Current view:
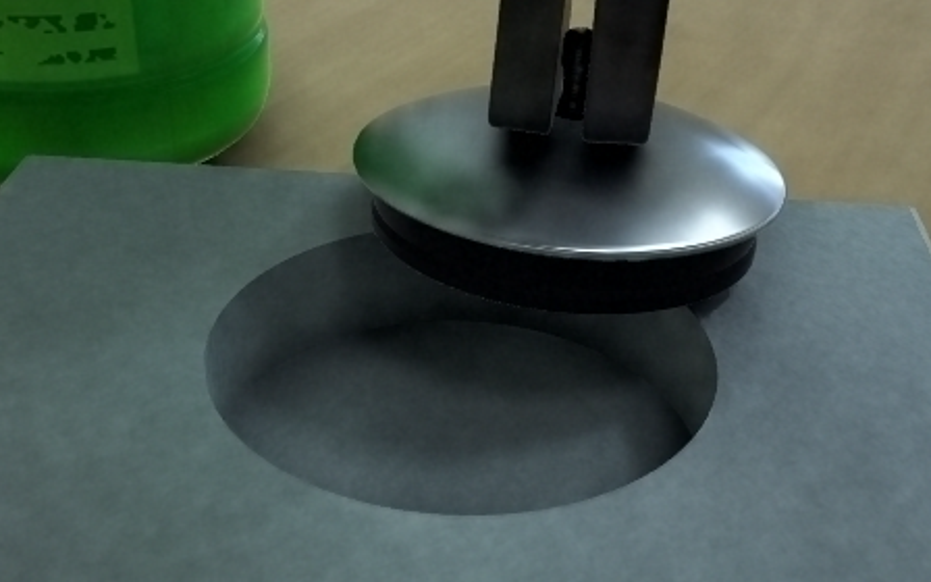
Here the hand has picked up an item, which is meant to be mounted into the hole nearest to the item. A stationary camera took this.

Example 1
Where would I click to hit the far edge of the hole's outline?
[473, 225]
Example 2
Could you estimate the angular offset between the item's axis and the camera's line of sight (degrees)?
66
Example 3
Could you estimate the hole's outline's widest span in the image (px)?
514
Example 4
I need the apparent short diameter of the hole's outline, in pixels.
288
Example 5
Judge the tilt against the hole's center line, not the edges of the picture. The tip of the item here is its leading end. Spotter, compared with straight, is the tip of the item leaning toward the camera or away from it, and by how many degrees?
Toward the camera, 4°
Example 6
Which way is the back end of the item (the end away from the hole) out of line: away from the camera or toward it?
Away from the camera
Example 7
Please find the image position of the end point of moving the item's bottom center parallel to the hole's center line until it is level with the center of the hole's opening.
[559, 246]
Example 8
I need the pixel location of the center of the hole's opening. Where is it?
[460, 346]
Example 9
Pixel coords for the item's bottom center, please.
[560, 224]
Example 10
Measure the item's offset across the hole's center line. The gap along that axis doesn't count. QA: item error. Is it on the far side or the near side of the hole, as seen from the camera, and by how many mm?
Far side, 23.0 mm
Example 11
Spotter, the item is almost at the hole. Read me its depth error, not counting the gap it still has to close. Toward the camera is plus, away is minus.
-23.0 mm
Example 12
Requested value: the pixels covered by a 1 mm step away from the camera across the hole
5.2
